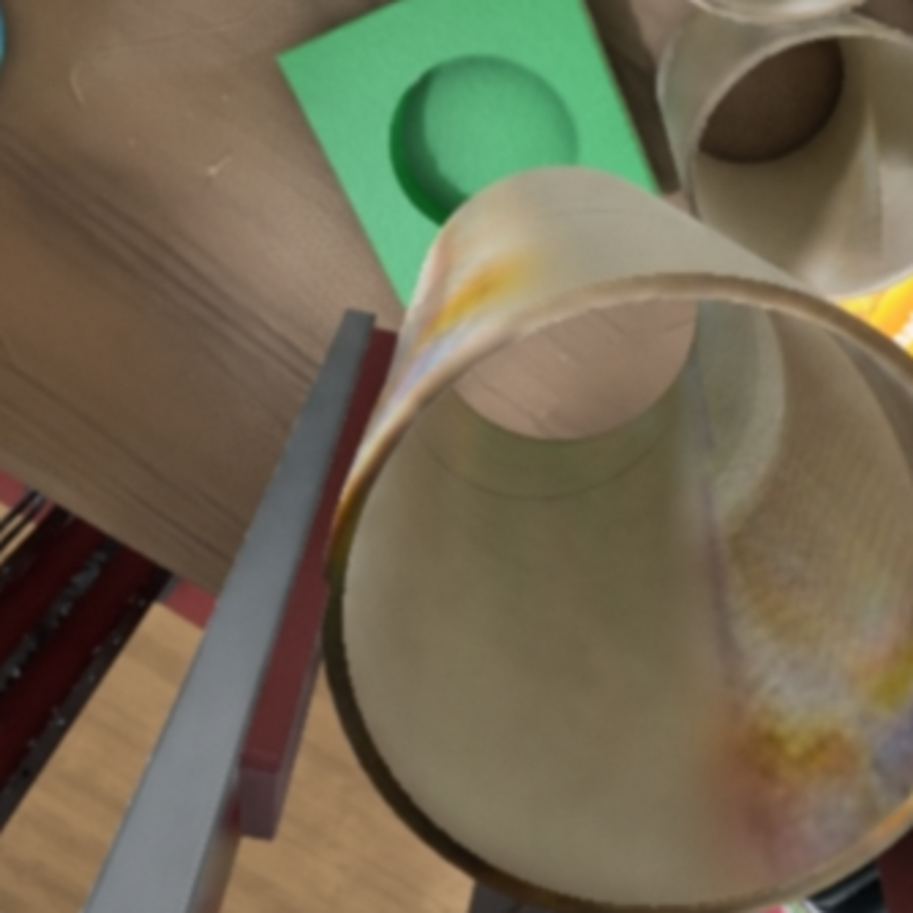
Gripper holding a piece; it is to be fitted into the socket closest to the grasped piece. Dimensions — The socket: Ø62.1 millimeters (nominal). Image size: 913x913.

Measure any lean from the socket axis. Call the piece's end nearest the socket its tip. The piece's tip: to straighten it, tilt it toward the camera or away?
Toward, by 14.4°.
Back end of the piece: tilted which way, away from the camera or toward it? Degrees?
Toward the camera, 14.4°
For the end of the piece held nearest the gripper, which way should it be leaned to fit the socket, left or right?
left
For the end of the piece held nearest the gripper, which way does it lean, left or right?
right
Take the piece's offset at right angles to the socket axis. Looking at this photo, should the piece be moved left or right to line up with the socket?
It should be moved left.
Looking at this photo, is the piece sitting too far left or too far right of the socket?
It's sitting too far right.
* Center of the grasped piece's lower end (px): (562, 310)
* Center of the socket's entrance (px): (482, 150)
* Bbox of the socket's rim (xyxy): [388, 54, 577, 238]
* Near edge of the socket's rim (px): (509, 59)
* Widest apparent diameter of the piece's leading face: 291 px
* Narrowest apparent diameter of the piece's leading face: 280 px
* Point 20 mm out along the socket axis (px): (471, 169)
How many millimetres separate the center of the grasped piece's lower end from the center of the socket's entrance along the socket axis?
Hard to tell at this size: roughly 72 to 97 mm. A closer look would help.
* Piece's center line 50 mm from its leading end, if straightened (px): (543, 470)
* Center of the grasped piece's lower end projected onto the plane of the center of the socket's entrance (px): (579, 174)
